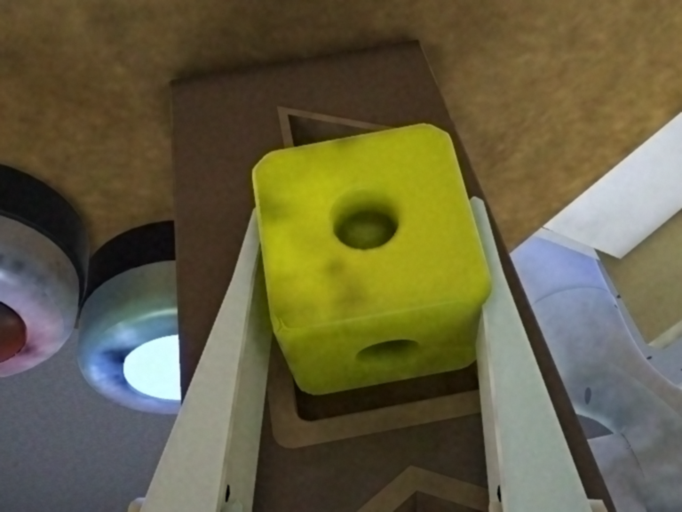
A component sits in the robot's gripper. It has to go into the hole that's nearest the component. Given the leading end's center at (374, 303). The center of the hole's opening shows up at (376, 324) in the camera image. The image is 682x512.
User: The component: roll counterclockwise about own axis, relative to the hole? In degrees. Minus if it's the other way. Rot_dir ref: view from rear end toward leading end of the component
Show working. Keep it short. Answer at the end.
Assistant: Across its leading end, its midline runs from (291, 319) to (457, 288)
Matched to the hole, that would run from (291, 321) to (457, 286)
So it's rolled about 1° clockwise
Answer: -1
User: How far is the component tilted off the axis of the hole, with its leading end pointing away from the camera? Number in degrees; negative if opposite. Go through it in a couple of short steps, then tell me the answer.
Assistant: If it were straight, the component would be seen about 36° from end-on
It's seen about 24° from end-on
Its rear end leans 36 - 24 = 12° toward the camera, so its leading end points away from the camera
Answer: 12
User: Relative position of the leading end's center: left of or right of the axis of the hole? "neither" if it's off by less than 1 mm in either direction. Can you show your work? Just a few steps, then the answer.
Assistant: Leading end at (374, 303), hole at (376, 324)
Gap along the axis ≈ 6.9 mm
Pushed straight in, it lands at (375, 323)
Its miss has a component of 0.3 px left
Scale that way ≈ 4.82 px/mm
Offset = 0.3 / 4.82 = 0.1 mm
Answer: neither
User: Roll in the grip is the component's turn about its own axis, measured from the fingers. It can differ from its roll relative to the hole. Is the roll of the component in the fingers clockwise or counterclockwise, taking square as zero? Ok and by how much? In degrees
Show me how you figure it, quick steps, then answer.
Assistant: Across its leading end, its midline runs from (291, 319) to (457, 288)
Square in the fingers, that would run from (290, 305) to (459, 302)
So it's rolled about 10° counterclockwise
Answer: counterclockwise, 10°
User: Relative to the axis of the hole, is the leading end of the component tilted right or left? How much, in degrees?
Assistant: right, 1°
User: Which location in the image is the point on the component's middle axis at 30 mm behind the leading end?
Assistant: (366, 231)
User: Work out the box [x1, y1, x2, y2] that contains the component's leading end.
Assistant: [280, 216, 478, 400]
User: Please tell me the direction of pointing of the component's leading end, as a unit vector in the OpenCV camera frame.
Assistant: [0.08, 0.46, 0.89]
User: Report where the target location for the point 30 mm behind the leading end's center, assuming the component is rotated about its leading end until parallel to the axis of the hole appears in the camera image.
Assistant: (367, 199)
